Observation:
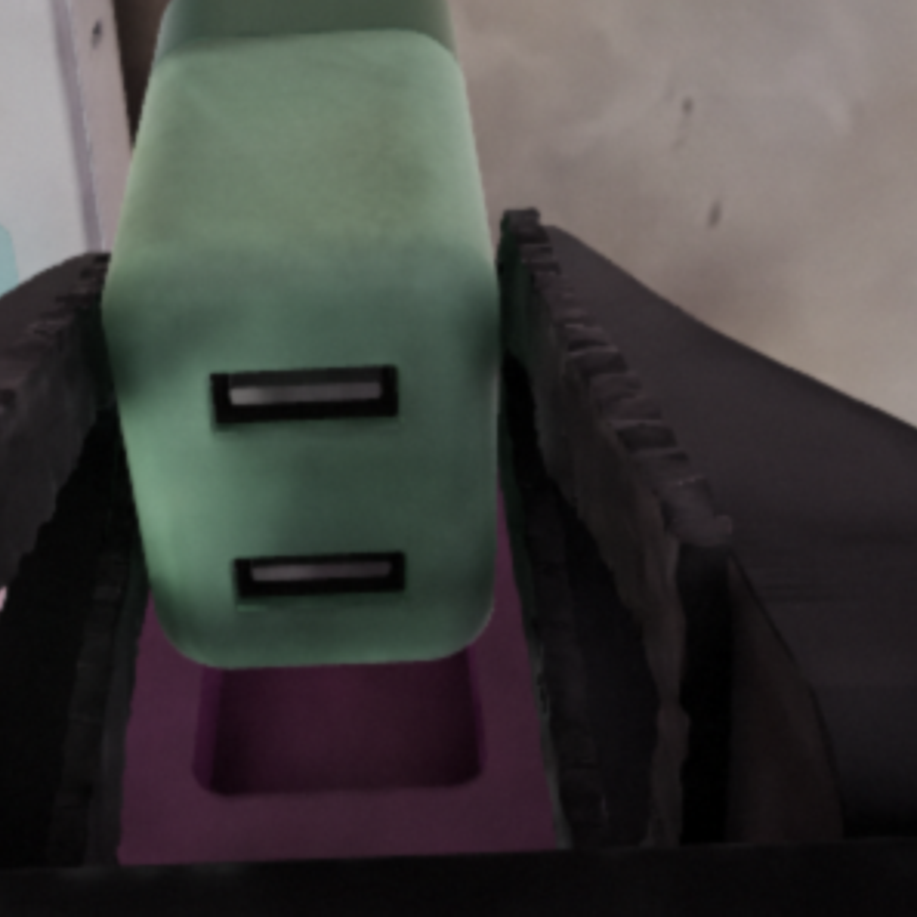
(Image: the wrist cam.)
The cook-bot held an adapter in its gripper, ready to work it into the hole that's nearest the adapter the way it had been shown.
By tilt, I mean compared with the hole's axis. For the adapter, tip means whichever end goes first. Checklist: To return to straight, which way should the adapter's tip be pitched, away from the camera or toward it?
The tip should be pitched 7.0° toward the camera.
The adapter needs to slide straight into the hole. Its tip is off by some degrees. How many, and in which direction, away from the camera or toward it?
7.0 degrees, away from the camera.
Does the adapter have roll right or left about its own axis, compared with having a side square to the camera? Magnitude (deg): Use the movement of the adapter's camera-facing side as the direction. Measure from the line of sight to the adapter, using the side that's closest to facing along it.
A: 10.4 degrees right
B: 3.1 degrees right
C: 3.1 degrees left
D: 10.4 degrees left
C
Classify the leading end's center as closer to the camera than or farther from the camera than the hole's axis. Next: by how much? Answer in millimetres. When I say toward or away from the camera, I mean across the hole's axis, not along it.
closer, 10 mm
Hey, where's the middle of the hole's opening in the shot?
(339, 612)
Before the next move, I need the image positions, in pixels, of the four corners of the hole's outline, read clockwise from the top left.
(224, 482), (453, 471), (490, 784), (188, 797)
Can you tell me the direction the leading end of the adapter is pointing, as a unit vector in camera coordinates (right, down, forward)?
[0.05, 0.84, 0.54]
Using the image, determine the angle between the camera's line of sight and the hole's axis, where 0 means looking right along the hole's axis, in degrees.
47.0 degrees
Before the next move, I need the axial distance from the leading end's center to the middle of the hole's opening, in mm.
26 mm
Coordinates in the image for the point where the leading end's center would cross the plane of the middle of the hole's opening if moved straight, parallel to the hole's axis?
(344, 684)
